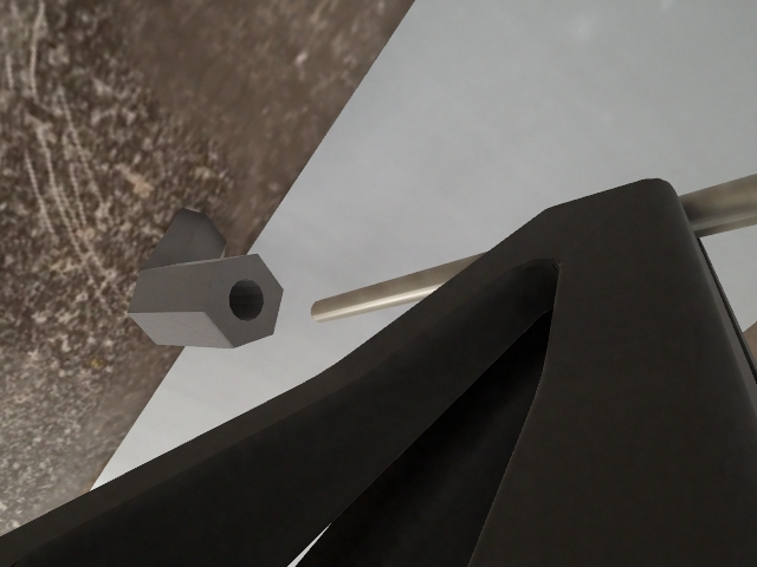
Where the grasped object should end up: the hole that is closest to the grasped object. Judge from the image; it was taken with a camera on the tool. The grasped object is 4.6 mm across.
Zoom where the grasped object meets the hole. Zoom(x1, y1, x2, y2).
zoom(130, 150, 460, 480)
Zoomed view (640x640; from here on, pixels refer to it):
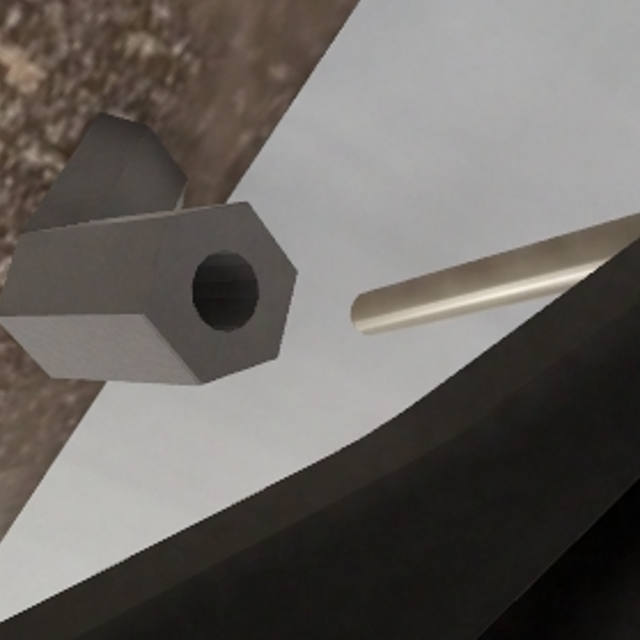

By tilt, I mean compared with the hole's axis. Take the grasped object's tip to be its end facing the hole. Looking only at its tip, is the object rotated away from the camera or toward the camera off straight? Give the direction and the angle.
Away from the camera, 10.7°

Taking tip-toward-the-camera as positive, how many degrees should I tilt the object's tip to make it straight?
10.7 degrees

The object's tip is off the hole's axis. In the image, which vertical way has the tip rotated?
Down

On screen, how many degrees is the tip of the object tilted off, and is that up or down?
8.0°, down

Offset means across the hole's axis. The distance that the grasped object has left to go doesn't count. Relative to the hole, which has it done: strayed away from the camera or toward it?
toward

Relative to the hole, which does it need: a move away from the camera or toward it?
away

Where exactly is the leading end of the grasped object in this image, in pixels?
(364, 315)

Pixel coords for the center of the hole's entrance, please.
(226, 291)

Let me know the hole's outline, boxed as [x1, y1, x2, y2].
[191, 250, 258, 331]

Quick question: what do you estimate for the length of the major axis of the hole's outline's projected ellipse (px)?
81 px

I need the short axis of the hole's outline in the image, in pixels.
66 px

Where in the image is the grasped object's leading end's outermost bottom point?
(367, 337)

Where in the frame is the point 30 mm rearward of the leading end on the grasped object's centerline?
(571, 261)

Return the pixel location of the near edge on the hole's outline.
(191, 291)

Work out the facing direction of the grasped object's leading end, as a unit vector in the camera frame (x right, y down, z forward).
[-0.64, 0.18, 0.75]

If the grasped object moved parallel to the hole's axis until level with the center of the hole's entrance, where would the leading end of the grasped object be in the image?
(207, 317)
